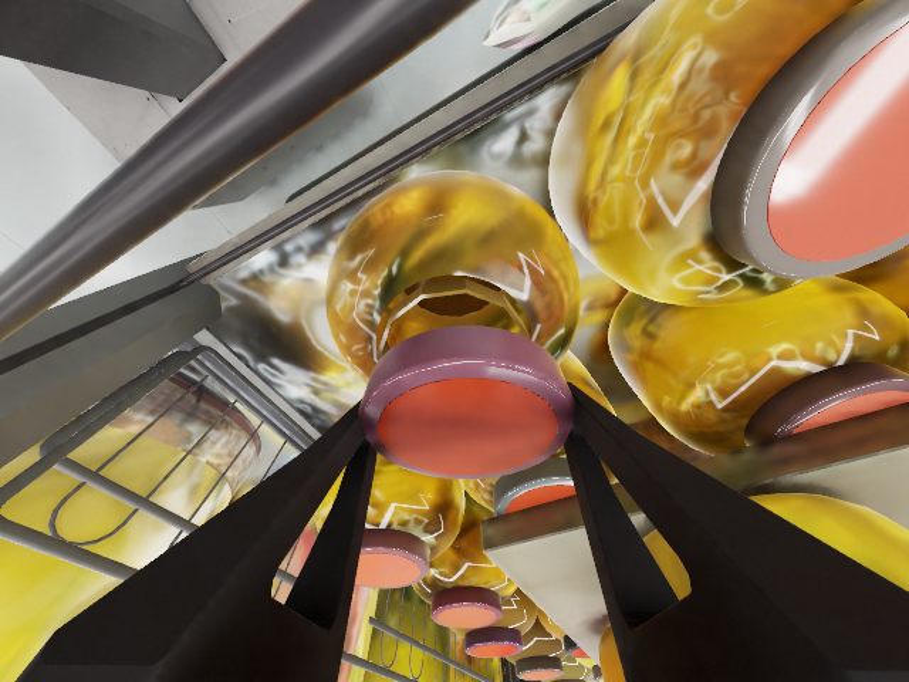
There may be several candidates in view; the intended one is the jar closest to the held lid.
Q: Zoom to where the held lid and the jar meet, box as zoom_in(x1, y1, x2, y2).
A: zoom_in(320, 280, 600, 560)
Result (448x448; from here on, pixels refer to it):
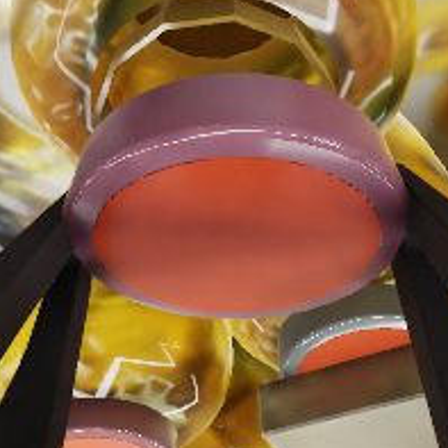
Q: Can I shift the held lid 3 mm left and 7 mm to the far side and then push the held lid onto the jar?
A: No. That move goes the wrong way. Tilt the held lid's rear end 10 degrees to the near side, pivoting on its leading end. Shift the held lid 3 mm left and 7 mm to the near side. Then slide it straight on.
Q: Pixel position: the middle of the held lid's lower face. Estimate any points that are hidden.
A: (234, 192)
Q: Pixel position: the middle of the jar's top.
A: (217, 129)
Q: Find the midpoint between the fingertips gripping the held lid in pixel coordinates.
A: (234, 191)
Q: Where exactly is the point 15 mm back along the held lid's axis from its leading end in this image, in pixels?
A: (236, 250)
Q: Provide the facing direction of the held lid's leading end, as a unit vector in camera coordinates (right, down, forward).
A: [0.00, -0.66, 0.75]
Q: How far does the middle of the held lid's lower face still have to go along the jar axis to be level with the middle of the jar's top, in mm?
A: 15 mm
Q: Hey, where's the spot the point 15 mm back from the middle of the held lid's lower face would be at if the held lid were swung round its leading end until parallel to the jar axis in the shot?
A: (238, 243)
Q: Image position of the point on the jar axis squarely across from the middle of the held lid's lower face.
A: (218, 168)
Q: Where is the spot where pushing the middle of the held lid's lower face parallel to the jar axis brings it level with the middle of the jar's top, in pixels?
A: (231, 151)
